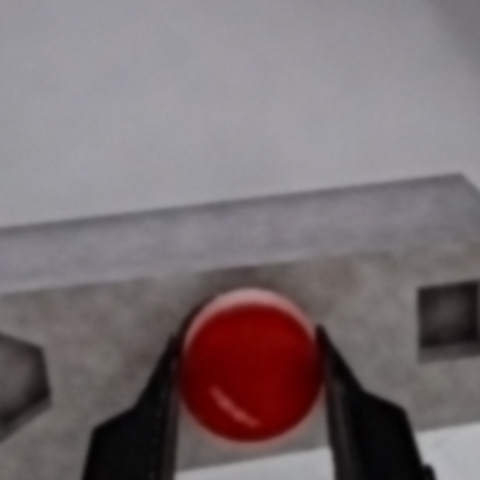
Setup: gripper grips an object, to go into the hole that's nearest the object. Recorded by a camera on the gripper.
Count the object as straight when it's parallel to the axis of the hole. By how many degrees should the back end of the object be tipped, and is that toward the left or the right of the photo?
5°, toward the right.
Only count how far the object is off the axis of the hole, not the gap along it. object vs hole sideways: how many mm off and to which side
3 mm, right
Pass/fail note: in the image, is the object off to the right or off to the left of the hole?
Off to the right
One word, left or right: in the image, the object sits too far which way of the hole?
right
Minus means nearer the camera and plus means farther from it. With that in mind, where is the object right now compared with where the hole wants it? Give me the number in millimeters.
-6 mm
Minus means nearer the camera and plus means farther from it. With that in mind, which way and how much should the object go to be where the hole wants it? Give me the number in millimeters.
+6 mm
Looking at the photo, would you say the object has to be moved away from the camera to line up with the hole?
Yes
